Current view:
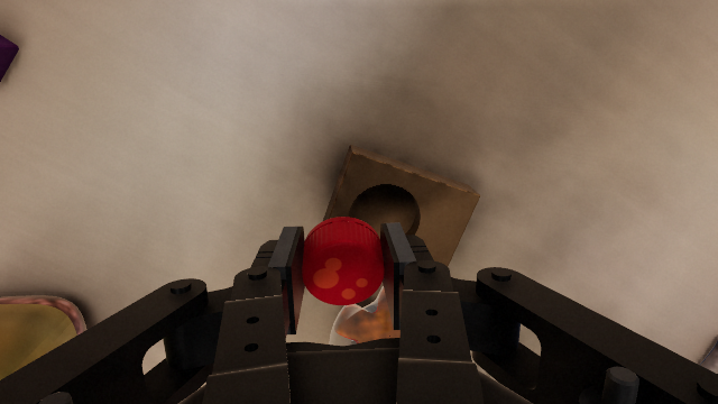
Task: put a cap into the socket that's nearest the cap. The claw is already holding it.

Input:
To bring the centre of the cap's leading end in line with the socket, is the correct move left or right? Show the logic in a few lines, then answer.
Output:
Leading end at (342, 249), socket at (384, 219)
Gap along the axis ≈ 30.2 mm
Pushed straight in, it lands at (339, 220)
Its miss has a component of 44.0 px left
Scale that way ≈ 2.25 px/mm
Offset = 44.0 / 2.25 = 19.6 mm
=> right

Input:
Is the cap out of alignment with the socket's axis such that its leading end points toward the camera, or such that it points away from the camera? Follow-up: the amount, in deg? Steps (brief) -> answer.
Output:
If it were straight, the cap would be seen about 25° from end-on
It's seen about 36° from end-on
Its tail end leans 36 - 25 = 11° away from the camera, so its leading end points toward the camera
=> 11 degrees toward
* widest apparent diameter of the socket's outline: 73 px
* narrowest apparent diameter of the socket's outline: 67 px
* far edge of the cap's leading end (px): (351, 279)
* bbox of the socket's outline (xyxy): [348, 184, 420, 252]
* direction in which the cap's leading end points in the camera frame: [-0.06, -0.49, 0.87]
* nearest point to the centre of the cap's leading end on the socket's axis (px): (395, 247)
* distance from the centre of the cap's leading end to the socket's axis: 20.0 mm
